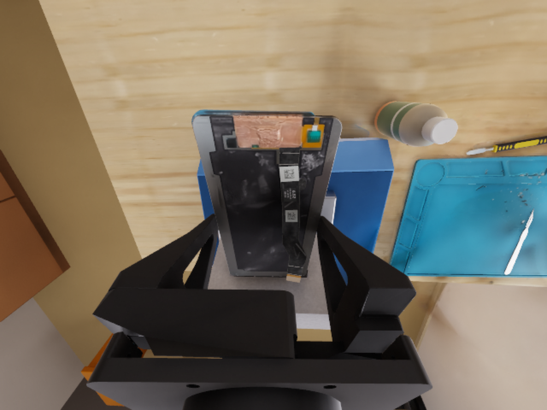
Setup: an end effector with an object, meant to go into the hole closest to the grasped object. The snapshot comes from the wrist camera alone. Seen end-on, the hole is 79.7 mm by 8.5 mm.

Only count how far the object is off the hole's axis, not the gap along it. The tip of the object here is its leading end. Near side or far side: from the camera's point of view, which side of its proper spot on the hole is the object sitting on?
Near side
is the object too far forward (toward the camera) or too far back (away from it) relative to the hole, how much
too far forward, 5 mm
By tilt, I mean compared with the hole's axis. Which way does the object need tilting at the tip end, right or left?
Right
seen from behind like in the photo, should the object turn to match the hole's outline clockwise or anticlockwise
clockwise
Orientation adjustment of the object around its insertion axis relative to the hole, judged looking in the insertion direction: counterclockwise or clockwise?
clockwise
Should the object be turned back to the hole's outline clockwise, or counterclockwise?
clockwise
